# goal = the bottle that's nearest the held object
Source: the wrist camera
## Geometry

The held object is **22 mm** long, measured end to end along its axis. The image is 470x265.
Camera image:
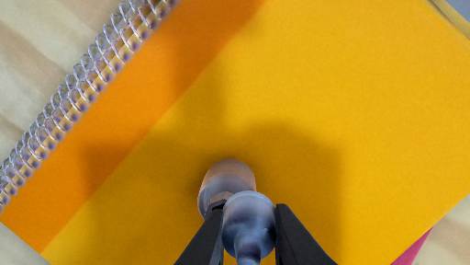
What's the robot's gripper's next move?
Tilt the held object's rear end 12° toward the viewer, pivoting on its leading end. Shift the held object 7.9 mm to the left and 3.6 mm away from the viewer. Then push it straight on.
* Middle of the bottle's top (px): (223, 218)
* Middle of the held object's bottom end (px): (249, 214)
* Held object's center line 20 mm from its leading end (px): (248, 258)
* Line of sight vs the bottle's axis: 23°
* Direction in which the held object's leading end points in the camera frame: [0.05, -0.35, 0.93]
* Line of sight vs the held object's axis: 33°
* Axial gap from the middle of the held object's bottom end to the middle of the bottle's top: 3.1 mm
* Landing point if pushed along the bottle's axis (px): (249, 210)
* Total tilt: 12°
